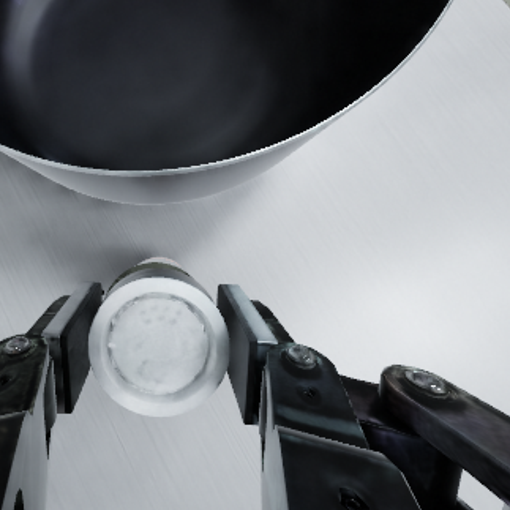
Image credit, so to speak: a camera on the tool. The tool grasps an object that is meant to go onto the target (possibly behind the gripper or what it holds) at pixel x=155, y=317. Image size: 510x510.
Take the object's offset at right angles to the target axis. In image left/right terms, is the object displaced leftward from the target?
No

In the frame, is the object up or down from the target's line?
It's down from the line in the frame.

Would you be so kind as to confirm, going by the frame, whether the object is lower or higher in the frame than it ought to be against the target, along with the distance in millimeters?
Lower, 0.9 mm

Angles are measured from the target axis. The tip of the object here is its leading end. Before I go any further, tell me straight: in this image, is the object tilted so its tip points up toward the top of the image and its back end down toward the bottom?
Yes
